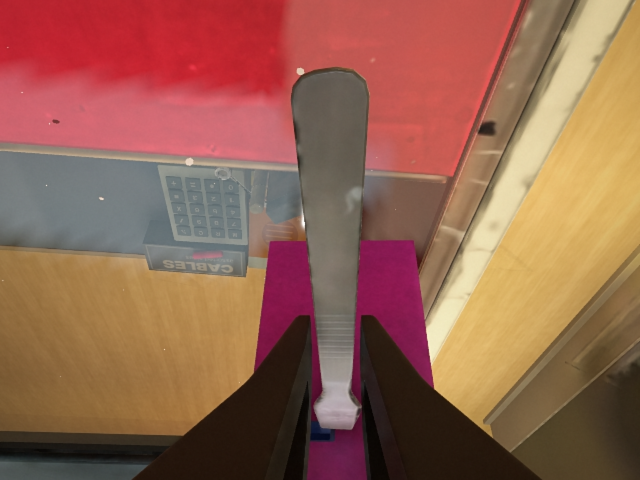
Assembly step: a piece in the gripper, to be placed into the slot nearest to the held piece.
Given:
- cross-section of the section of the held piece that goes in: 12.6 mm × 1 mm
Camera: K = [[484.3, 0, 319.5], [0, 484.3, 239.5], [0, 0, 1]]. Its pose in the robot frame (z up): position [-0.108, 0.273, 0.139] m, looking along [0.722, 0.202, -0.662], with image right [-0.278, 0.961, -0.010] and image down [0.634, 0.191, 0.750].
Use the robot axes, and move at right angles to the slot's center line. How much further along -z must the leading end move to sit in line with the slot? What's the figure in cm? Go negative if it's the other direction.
0.02
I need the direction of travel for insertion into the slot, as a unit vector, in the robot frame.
[0.95, 0.31, 0.00]
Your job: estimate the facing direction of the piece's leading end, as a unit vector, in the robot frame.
[0.95, 0.31, 0.01]
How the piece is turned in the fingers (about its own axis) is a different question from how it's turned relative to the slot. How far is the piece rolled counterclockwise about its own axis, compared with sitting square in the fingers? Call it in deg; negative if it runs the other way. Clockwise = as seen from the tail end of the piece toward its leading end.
-1
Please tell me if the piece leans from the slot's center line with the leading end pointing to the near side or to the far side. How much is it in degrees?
near side, 1°
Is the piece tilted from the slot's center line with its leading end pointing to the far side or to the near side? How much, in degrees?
near side, 1°
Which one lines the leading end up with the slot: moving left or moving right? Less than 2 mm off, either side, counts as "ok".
left
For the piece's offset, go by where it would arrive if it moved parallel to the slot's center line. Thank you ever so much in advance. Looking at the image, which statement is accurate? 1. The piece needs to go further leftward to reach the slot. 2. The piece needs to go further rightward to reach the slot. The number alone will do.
1
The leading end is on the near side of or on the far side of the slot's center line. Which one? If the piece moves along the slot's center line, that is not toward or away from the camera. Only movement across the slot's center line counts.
near side
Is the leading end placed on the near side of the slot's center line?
yes
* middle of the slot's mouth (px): (303, 430)
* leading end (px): (337, 428)
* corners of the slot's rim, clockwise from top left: (277, 421), (330, 422), (330, 440), (276, 439)
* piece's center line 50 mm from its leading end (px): (334, 348)
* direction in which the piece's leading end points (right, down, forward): [0.04, 0.67, 0.74]
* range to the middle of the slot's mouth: 16.7 cm
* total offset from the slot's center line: 1.07 cm
